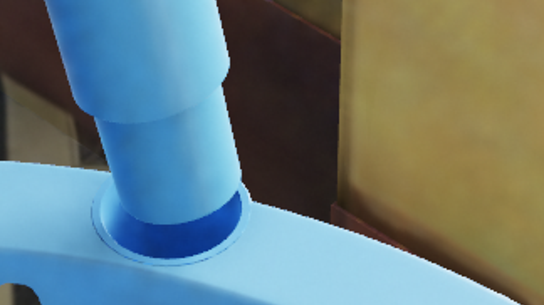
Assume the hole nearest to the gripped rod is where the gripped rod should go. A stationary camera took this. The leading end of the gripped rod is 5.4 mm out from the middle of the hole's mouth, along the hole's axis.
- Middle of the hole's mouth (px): [171, 208]
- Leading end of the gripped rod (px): [181, 188]
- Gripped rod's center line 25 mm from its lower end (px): [140, 35]
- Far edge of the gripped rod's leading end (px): [180, 153]
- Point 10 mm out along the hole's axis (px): [168, 156]
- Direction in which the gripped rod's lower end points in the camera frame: [0.17, 0.77, 0.61]
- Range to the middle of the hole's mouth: 28.3 cm
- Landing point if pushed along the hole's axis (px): [182, 216]
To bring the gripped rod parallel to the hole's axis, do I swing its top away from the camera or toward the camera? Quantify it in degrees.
Toward, 10 degrees
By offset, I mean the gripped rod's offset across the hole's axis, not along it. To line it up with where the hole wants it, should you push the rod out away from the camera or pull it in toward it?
Push out
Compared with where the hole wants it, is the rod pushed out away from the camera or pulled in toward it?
Pulled in
